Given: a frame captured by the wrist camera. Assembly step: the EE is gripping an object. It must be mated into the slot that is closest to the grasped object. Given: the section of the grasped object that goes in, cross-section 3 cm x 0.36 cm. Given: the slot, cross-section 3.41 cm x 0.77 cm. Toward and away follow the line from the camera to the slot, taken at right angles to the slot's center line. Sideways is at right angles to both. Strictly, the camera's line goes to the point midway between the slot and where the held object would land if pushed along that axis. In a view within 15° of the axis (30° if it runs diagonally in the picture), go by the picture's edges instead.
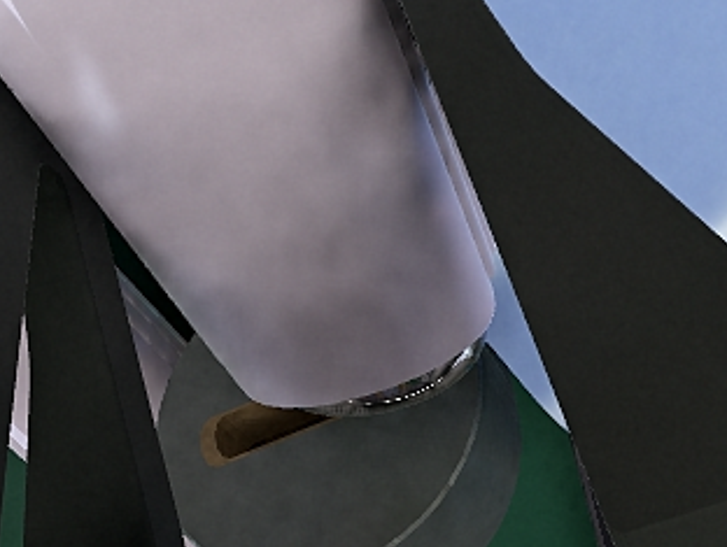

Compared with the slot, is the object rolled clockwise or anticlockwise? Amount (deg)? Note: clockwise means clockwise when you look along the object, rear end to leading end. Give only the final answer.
1 degree clockwise

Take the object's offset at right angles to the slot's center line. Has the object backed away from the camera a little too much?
No

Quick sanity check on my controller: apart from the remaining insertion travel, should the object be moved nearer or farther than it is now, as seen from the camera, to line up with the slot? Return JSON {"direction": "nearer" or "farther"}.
{"direction": "farther"}

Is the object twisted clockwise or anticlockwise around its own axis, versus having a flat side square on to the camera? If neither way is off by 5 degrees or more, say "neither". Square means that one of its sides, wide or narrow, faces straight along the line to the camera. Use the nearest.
clockwise

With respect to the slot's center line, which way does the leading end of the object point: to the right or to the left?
left

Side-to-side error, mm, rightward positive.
10.7 mm
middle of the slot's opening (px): (313, 402)
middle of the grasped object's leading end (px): (406, 400)
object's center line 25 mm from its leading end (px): (359, 318)
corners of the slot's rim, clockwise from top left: (212, 420), (405, 342), (417, 384), (219, 463)
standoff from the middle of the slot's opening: 9.2 mm
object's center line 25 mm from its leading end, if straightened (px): (345, 325)
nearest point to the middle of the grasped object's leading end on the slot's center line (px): (290, 378)
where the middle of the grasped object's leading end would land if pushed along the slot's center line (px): (425, 424)
